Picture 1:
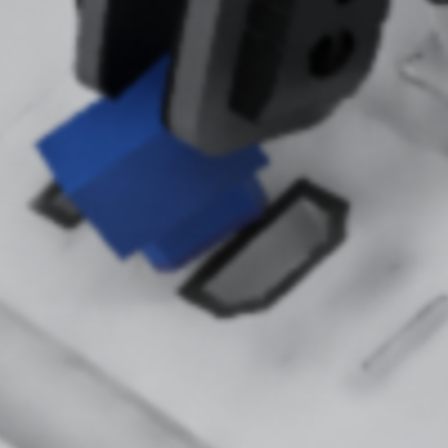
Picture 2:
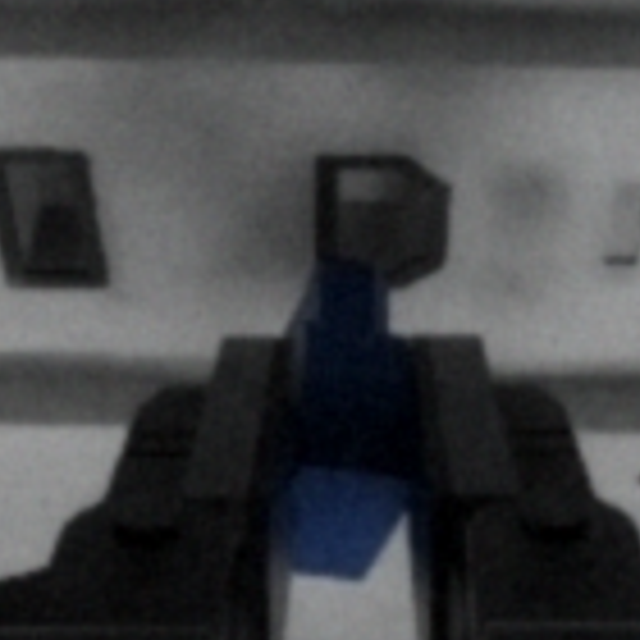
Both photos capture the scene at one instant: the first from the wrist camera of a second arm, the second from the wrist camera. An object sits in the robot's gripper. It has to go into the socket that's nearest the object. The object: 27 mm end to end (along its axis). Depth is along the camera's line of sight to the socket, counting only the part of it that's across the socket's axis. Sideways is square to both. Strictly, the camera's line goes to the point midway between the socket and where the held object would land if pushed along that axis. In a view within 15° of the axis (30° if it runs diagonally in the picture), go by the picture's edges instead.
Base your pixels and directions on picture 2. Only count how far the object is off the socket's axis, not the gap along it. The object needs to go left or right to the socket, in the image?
Right

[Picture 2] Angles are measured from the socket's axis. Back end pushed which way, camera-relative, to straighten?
Toward the camera.

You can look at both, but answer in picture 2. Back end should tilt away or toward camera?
toward

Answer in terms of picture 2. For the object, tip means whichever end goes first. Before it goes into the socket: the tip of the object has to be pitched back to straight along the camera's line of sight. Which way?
Away from the lens

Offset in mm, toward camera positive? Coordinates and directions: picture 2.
-3.8 mm
